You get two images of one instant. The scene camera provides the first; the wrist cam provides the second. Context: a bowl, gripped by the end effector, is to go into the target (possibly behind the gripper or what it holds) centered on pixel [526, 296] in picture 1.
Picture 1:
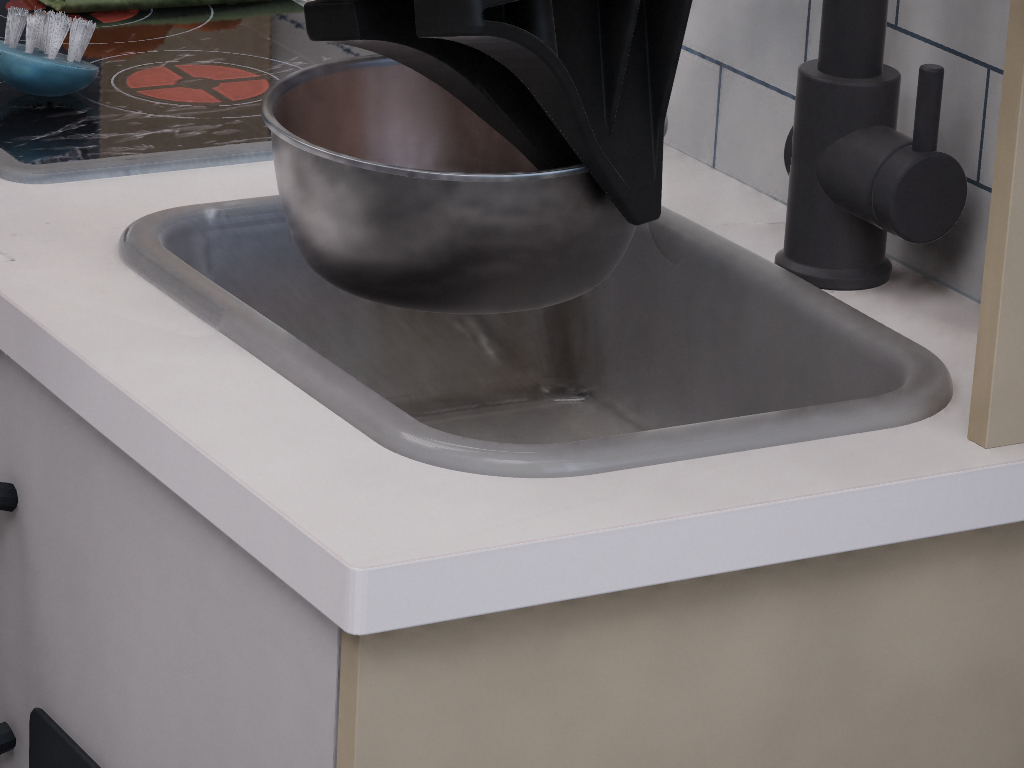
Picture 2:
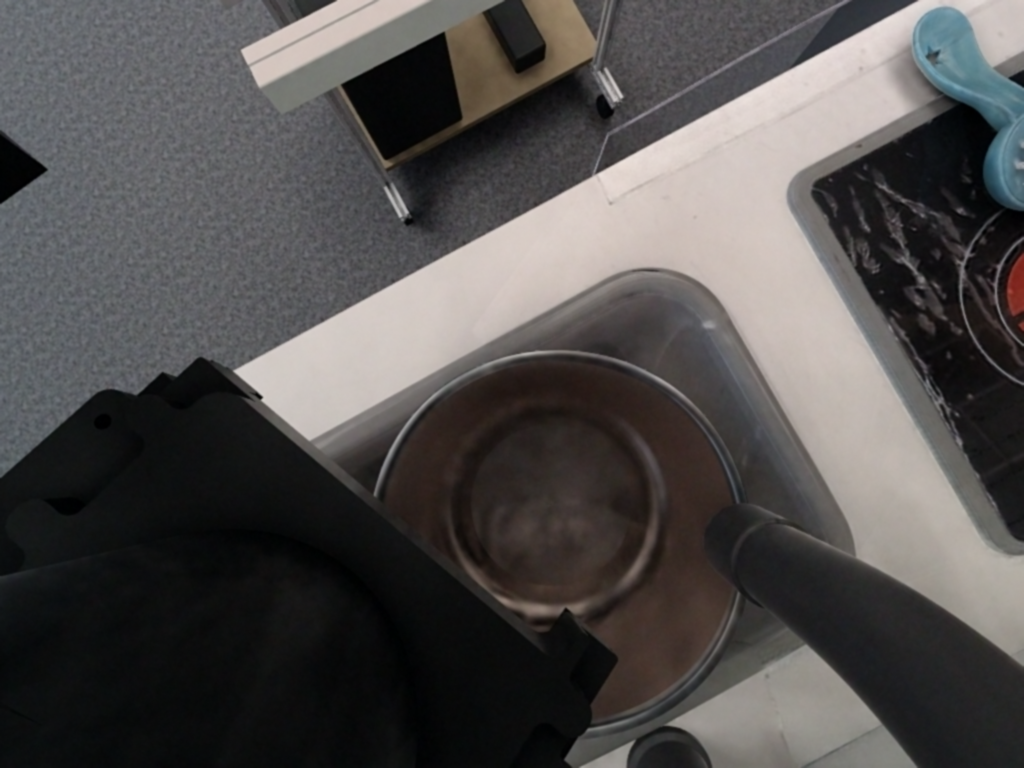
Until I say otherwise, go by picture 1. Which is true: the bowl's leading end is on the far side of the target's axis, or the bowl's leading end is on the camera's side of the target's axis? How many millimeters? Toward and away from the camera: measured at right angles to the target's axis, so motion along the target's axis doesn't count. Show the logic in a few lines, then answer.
Picture 1: leading end at (458, 267), target at (526, 296)
Picture 2: leading end at (549, 504), target at (545, 547)
Let g be the gap along the axis, d the offset away from picture 1's camera, and s the offset to the right in picture 1
s ≈ -20.7 mm
In picture 1 it looks 7.4 mm out along the axis: 0.95 g + 0.31 d = 7.4
In picture 2 it looks 4.6 mm across the axis (right is positive): 0.98 d - 0.19 s = 4.6
Solving: g = 7.6 mm, d = 0.7 mm
So: Far side, 0.7 mm
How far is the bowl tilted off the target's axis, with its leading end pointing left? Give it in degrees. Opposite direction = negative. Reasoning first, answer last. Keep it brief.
Leading end at (458, 267)
50 mm back along its center line: (464, 108)
If it were straight, that would be at (466, 106)
The difference has a component of 2.3 px left
At about 3.39 px/mm, that's 2.3 / 3.39 = 0.7 mm
Its back end leans asin(0.7 / 50) = 1° that way, so its leading end points right
So: -1
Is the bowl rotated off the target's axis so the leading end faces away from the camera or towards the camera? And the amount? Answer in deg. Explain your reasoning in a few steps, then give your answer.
If it were straight, the bowl would be seen about 72° from end-on
It's seen about 70° from end-on
Its back end leans 72 - 70 = 2° towards the camera, so its leading end points away from the camera
So: Away, 2 deg
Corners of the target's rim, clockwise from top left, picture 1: (123, 219), (574, 169), (967, 381), (465, 456)
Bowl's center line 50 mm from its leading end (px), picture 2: (555, 541)
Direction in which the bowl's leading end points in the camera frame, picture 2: [0.05, 0.05, 1.00]
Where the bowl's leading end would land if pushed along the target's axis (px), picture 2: (548, 500)
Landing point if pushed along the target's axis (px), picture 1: (457, 292)
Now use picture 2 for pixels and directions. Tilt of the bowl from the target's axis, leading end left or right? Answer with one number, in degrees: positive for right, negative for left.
1
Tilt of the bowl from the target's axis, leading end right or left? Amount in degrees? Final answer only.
Right, 1 deg
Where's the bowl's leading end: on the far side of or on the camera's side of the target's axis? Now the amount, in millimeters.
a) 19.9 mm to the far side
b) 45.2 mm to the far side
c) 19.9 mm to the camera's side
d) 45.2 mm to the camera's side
c
